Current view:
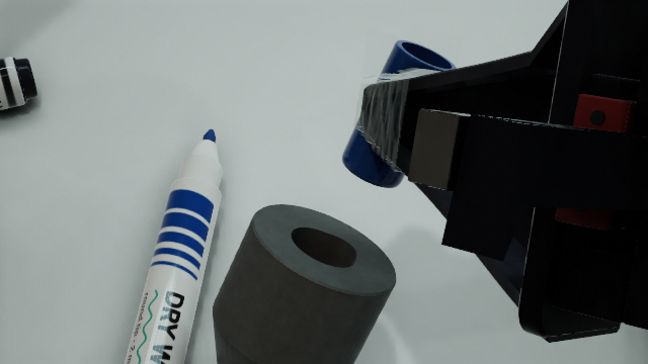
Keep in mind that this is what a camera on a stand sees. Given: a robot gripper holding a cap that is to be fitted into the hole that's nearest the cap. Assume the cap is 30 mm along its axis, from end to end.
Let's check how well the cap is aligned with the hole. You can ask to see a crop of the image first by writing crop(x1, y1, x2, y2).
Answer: crop(180, 0, 500, 320)
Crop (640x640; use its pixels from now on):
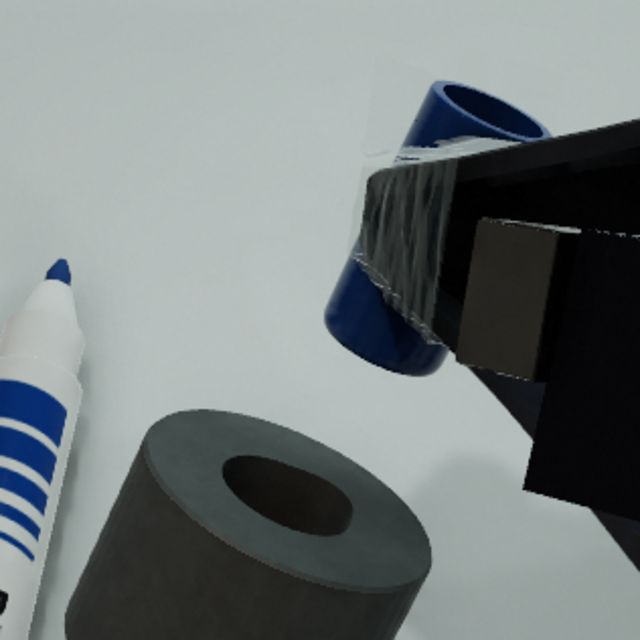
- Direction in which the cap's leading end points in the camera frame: [-0.40, 0.84, 0.36]
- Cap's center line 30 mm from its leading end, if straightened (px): (496,116)
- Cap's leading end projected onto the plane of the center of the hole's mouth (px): (314,485)
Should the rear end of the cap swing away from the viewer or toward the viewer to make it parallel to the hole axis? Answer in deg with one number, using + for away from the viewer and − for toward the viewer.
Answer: 0
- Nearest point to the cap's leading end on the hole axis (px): (361,351)
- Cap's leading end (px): (383,344)
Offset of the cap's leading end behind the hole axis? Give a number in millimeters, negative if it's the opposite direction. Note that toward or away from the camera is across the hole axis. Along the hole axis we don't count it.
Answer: 5.3
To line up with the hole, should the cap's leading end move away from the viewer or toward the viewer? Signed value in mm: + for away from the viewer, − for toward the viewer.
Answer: -5.3
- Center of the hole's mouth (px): (291,494)
